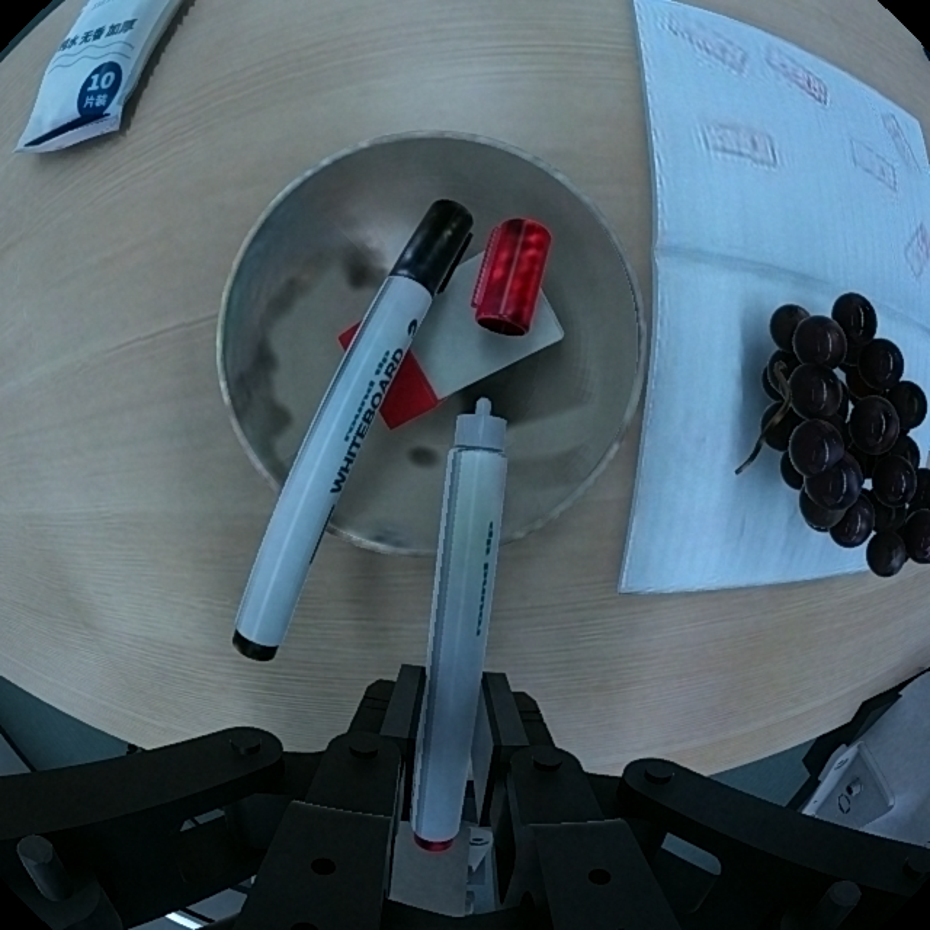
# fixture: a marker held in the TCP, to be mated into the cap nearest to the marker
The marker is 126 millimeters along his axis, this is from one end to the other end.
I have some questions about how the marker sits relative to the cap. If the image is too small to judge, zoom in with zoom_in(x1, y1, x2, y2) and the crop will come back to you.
zoom_in(240, 260, 630, 650)
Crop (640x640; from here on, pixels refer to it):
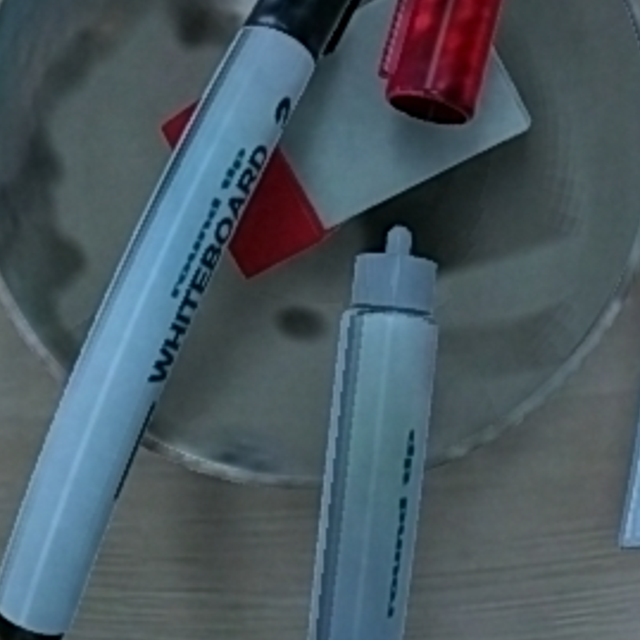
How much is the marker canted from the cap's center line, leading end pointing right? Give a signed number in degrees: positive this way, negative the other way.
-8
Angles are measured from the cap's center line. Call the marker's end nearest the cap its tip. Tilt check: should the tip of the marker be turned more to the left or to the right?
right
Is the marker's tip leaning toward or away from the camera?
It's leaning away from the camera.
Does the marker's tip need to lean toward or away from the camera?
It needs to lean toward the camera.
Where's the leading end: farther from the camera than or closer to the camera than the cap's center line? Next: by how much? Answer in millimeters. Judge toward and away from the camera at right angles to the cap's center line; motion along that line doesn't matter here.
10 mm closer
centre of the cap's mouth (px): (427, 110)
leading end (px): (400, 226)
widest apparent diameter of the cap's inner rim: 79 px
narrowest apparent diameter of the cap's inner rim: 22 px
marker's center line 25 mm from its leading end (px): (381, 403)
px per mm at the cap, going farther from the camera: 1.7
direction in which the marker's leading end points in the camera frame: [0.11, -0.99, 0.05]
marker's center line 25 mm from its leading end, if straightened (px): (356, 397)
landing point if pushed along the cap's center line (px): (434, 92)
